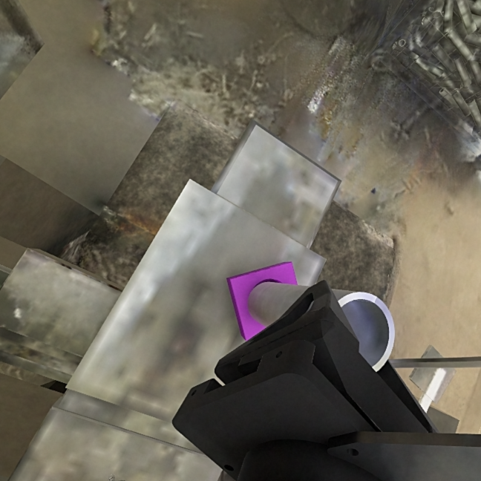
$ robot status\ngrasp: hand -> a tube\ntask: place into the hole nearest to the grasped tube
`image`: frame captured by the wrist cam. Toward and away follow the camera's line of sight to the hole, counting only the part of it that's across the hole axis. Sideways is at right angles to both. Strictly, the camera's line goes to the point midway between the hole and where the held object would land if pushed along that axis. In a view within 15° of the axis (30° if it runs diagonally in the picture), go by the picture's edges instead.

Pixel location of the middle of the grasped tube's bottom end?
(268, 303)

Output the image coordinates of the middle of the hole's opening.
(270, 299)

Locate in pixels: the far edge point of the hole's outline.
(288, 307)

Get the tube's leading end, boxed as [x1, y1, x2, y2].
[247, 281, 287, 324]

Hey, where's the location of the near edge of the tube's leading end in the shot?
(249, 295)

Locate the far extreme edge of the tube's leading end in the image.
(286, 310)

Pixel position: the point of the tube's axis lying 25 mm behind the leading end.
(275, 305)

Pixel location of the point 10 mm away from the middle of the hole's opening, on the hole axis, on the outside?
(273, 301)

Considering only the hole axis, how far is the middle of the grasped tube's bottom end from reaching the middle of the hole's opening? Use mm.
Unclear from this far: about 0 to 19 mm. A closer look would settle it.

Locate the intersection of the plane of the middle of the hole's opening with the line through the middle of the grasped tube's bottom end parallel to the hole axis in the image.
(267, 302)

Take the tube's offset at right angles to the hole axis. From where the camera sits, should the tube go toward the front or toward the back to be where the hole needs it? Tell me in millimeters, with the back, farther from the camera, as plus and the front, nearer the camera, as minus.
+1.9 mm

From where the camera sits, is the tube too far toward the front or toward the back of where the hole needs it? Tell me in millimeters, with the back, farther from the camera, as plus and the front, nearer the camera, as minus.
-1.9 mm

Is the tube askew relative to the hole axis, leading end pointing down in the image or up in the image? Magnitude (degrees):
1 degree down

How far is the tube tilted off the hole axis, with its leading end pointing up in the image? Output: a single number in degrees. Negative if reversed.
-1
